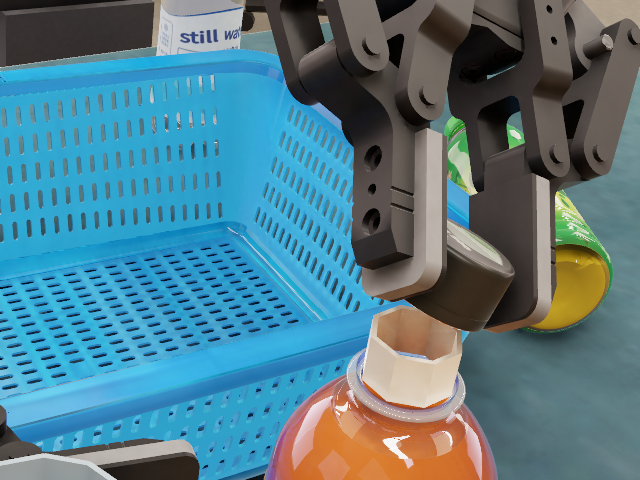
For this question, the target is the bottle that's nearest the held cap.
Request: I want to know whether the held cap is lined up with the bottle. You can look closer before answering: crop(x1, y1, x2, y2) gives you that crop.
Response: crop(320, 210, 550, 440)
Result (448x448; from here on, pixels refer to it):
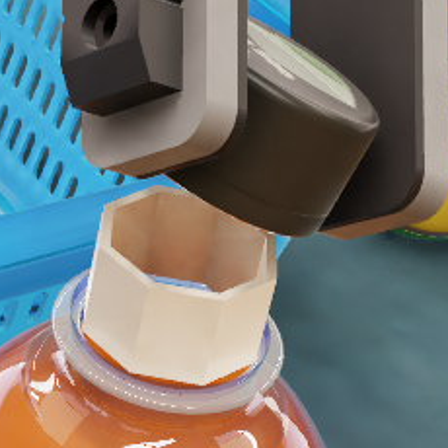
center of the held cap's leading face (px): [212, 168]
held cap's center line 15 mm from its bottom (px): [273, 72]
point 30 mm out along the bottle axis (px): [234, 49]
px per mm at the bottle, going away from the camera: 4.3
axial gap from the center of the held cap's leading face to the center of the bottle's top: 13 mm
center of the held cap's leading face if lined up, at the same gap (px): [209, 159]
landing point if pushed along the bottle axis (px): [193, 251]
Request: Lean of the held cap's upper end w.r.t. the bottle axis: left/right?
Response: right
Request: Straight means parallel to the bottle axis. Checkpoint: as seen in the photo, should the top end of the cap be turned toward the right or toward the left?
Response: left
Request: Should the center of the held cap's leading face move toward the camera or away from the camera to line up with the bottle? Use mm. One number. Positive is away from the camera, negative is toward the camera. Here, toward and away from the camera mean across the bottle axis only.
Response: 2
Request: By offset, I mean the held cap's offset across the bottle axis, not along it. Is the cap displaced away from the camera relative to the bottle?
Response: No
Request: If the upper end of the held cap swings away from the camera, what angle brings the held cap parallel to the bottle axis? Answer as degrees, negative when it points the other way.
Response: -16
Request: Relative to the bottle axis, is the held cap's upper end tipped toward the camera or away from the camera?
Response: away
